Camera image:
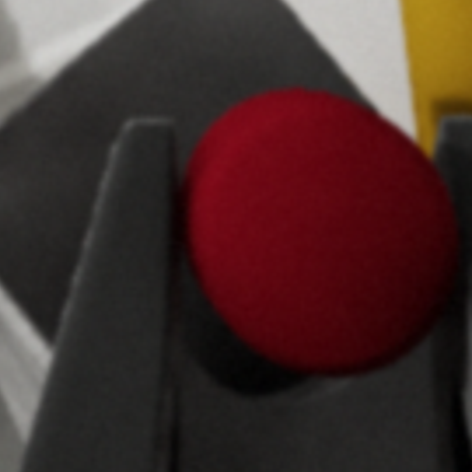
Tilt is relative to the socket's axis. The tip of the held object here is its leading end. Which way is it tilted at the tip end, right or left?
right
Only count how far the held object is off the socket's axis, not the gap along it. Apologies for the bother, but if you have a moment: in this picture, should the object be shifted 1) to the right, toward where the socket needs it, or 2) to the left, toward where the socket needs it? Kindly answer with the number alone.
1
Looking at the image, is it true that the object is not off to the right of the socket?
Yes
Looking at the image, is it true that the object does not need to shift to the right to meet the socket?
No
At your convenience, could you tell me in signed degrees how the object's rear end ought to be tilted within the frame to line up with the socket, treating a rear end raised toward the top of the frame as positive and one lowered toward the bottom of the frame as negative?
+5°
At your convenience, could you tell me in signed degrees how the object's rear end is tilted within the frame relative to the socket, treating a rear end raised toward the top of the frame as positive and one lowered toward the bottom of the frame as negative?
-5°
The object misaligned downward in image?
No
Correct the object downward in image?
Yes
